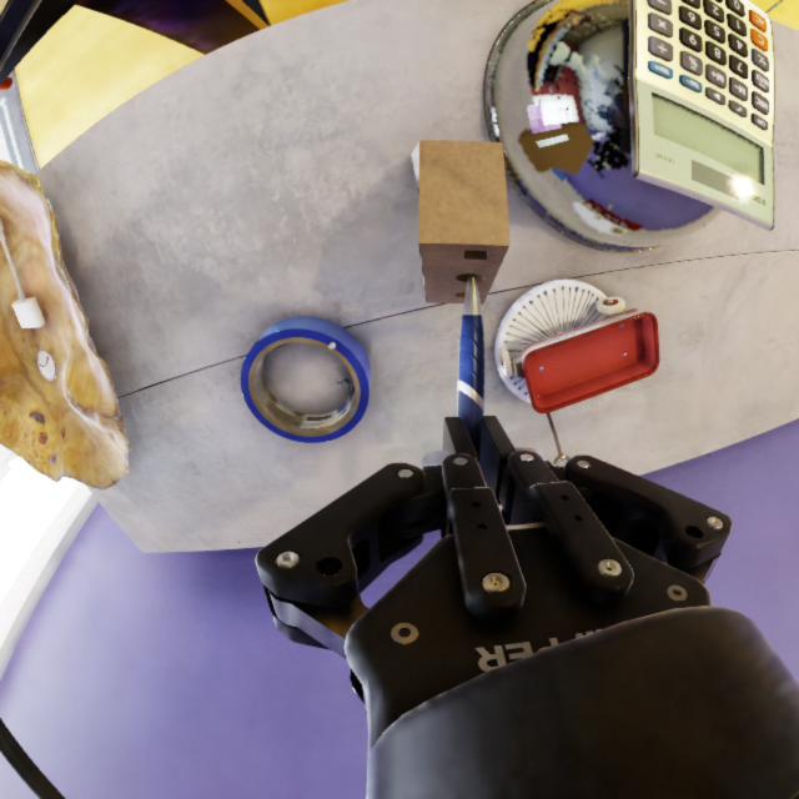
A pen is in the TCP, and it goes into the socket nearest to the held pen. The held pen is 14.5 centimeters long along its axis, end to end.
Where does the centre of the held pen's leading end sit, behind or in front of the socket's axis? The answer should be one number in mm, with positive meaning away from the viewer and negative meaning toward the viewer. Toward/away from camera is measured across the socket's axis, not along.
-5
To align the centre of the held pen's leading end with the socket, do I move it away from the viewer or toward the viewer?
away
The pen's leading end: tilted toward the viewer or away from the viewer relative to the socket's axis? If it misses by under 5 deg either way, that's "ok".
toward
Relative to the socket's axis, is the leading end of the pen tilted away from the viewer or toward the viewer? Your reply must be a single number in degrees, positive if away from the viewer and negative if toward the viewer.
-12
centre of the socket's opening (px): (470, 278)
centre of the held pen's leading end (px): (471, 277)
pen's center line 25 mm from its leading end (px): (472, 337)
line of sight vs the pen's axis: 84 deg
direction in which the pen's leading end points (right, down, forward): [-0.01, -0.98, -0.20]
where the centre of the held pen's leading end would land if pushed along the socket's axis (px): (471, 274)
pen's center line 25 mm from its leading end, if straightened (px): (472, 337)
